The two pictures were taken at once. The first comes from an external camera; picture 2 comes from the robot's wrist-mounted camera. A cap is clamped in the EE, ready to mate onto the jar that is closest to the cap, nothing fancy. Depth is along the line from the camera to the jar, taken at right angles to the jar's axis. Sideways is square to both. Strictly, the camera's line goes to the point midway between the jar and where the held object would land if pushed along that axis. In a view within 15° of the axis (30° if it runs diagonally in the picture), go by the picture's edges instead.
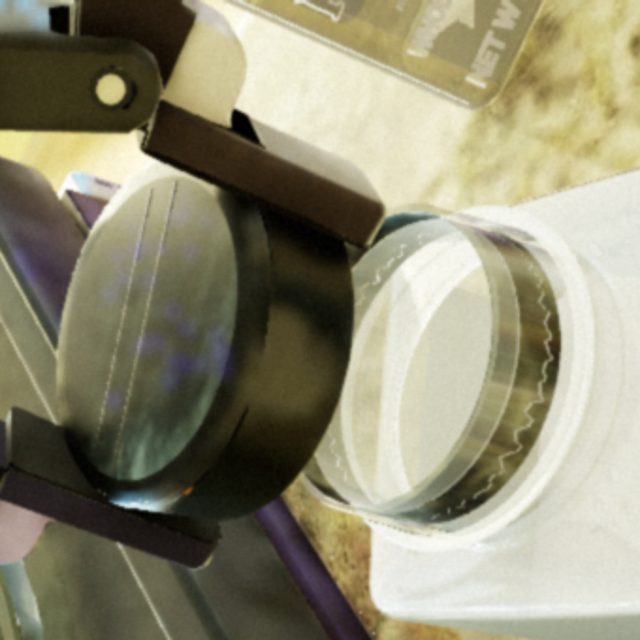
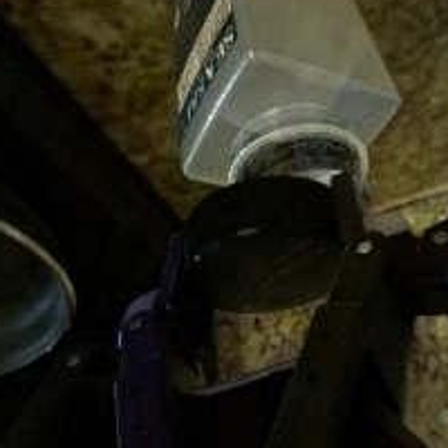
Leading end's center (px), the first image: (242, 353)
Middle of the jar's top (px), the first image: (379, 360)
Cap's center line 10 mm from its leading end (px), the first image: (193, 341)
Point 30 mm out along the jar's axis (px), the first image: (232, 318)
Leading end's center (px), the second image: (266, 225)
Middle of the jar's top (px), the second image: (307, 209)
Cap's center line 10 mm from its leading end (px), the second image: (270, 251)
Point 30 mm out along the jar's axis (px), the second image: (325, 281)
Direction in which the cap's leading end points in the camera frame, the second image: [-0.15, -0.75, 0.64]
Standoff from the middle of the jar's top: 12 mm
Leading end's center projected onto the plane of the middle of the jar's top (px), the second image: (261, 197)
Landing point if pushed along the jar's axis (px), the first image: (295, 367)
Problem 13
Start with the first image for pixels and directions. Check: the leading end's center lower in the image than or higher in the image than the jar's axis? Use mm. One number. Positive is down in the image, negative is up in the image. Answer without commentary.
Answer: 5
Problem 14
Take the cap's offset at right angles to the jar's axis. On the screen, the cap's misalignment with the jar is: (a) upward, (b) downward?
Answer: (b) downward
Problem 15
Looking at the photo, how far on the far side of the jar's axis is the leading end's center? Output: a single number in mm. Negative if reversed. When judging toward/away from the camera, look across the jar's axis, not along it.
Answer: 20
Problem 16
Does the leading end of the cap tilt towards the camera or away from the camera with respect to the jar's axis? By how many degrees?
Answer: 0.9° towards
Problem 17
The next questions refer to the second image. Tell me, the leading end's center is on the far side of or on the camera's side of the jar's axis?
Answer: Camera's side
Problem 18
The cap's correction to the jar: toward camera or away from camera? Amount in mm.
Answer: Away from camera, 13 mm.
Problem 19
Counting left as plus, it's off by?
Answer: 15 mm
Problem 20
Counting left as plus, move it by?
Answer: -15 mm
